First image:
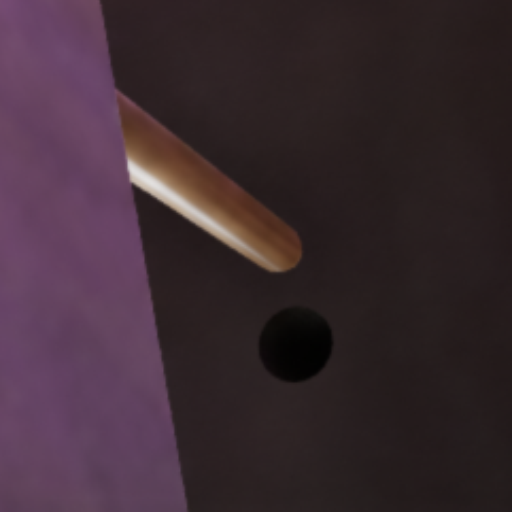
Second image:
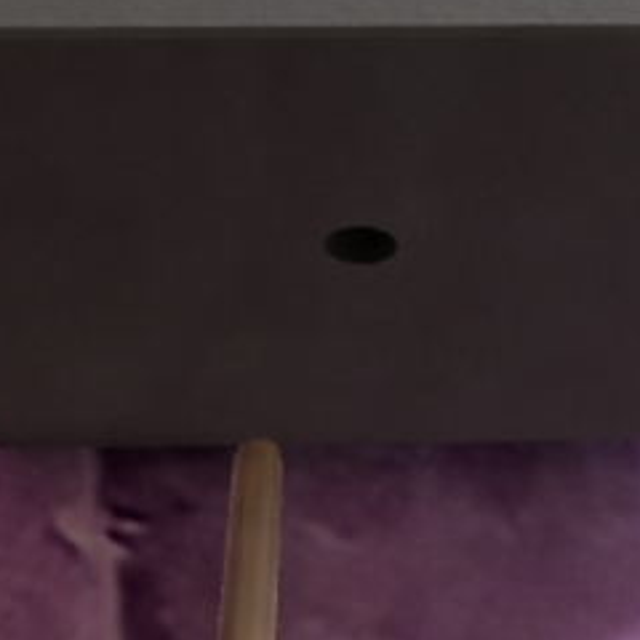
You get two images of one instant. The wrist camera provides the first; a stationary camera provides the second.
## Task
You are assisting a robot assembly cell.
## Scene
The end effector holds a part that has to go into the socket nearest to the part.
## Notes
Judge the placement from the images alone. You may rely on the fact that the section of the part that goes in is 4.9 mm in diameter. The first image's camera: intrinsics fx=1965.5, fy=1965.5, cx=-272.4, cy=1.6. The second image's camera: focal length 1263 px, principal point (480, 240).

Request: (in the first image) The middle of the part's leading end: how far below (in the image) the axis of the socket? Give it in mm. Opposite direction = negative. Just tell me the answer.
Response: -0.1
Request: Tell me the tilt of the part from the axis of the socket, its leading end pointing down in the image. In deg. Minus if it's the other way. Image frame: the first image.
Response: 0
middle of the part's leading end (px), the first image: (286, 254)
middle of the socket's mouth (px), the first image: (295, 344)
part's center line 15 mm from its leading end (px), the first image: (205, 196)
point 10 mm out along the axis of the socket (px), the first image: (249, 314)
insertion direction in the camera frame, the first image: [0.61, 0.39, 0.69]
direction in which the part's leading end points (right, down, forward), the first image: [0.61, 0.39, 0.69]
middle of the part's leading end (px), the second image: (259, 442)
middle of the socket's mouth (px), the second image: (360, 245)
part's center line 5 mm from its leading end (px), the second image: (256, 497)
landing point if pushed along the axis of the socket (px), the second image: (274, 233)
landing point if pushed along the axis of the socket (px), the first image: (383, 323)
